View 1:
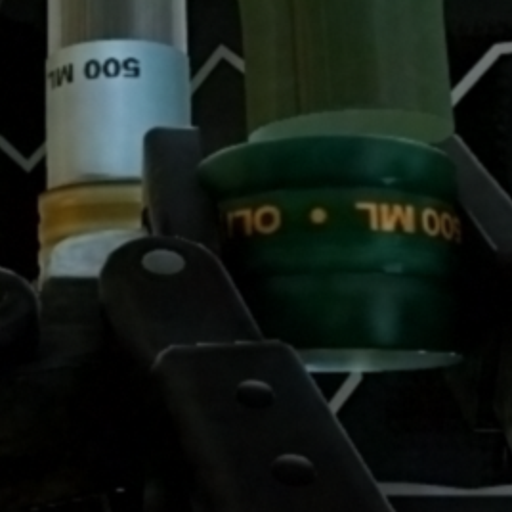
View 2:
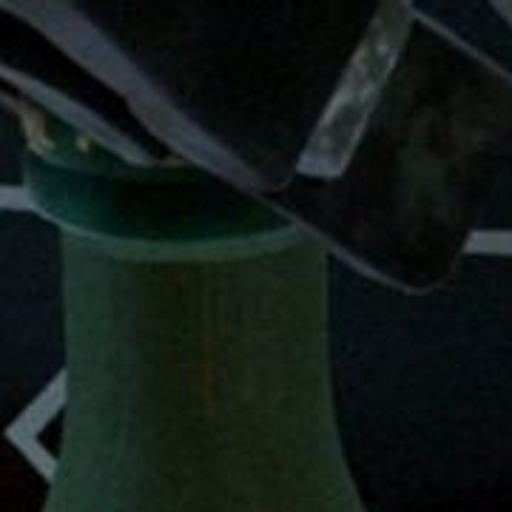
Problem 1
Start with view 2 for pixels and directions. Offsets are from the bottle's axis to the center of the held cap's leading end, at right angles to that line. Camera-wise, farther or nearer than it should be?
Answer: Nearer

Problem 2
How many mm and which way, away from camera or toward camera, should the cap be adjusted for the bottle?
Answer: 5.7 mm away from the camera.

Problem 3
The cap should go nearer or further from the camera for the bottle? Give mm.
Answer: Further, 5.7 mm.
